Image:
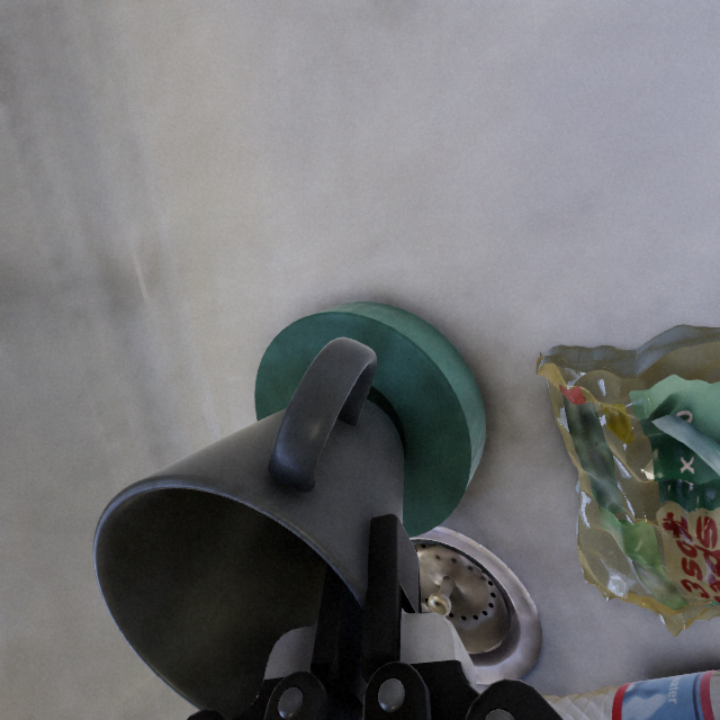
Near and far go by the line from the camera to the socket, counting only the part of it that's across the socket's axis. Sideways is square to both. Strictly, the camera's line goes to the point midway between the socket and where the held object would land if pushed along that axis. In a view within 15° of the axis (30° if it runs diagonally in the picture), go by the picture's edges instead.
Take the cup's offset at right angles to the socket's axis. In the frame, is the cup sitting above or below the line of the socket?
Below
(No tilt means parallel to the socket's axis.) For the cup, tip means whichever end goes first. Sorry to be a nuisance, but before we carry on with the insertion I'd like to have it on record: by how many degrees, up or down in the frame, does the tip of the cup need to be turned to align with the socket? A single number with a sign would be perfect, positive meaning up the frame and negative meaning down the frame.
-8°
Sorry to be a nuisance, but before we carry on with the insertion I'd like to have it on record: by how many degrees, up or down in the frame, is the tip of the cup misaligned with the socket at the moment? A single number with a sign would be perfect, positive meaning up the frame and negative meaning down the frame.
+8°
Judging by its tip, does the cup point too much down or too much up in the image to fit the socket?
up
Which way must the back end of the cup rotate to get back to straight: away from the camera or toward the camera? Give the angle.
Away from the camera, 7°
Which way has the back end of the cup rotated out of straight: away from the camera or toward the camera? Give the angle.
Toward the camera, 7°
